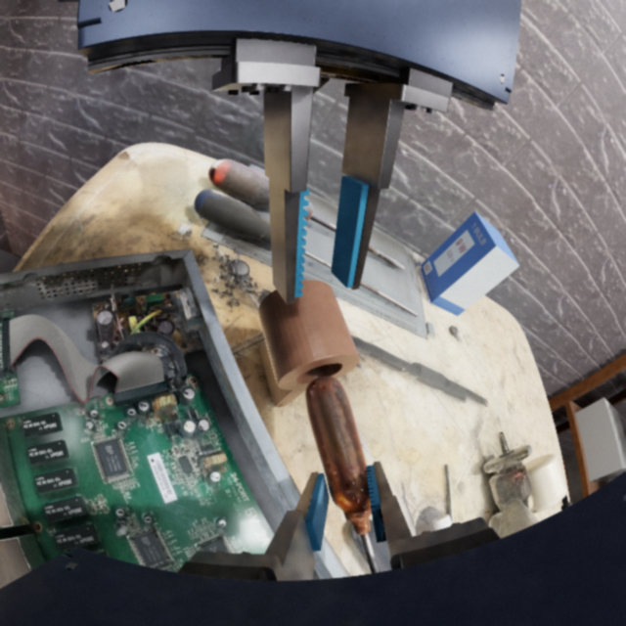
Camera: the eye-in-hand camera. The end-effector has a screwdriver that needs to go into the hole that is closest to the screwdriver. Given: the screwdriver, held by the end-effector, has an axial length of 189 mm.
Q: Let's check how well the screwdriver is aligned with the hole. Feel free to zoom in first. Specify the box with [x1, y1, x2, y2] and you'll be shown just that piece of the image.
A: [210, 320, 420, 530]
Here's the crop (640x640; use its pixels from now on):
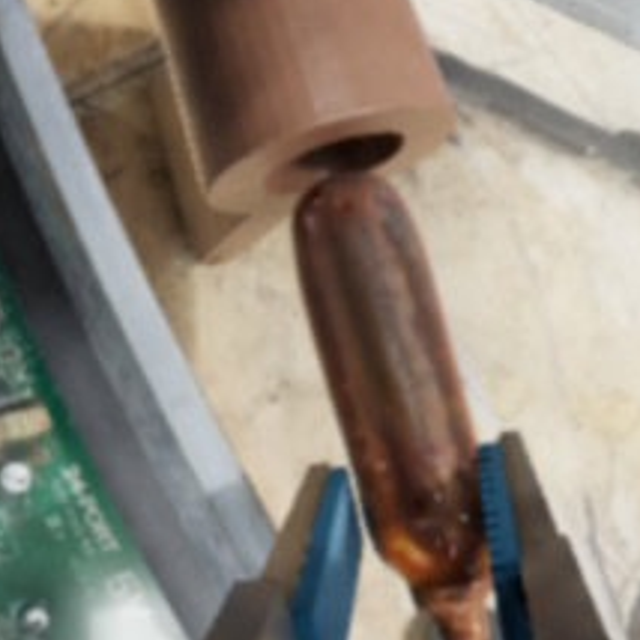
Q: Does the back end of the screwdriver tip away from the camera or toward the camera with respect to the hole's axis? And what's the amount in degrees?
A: 12° toward
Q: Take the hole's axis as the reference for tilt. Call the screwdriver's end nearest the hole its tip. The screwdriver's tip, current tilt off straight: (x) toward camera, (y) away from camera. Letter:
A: y
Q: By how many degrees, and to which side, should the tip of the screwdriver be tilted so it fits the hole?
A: 3° to the left
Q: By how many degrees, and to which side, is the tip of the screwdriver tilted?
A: 3° to the right
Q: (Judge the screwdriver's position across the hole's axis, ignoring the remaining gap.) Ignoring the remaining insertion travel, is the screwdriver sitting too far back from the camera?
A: Yes.
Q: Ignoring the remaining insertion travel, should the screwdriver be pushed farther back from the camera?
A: No.
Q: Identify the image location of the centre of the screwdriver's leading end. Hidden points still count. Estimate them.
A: [337, 183]
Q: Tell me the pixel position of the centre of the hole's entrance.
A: [333, 165]
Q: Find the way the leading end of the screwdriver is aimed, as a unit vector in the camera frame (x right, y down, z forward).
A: [-0.22, -0.74, 0.64]
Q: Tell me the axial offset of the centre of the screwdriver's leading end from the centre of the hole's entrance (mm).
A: 2.4
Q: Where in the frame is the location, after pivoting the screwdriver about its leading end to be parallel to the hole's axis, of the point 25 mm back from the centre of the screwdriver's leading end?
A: [377, 303]
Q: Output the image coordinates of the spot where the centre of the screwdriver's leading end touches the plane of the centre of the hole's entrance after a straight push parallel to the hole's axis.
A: [333, 172]
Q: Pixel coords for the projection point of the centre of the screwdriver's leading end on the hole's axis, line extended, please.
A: [337, 176]
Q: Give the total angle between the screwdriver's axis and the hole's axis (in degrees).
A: 12
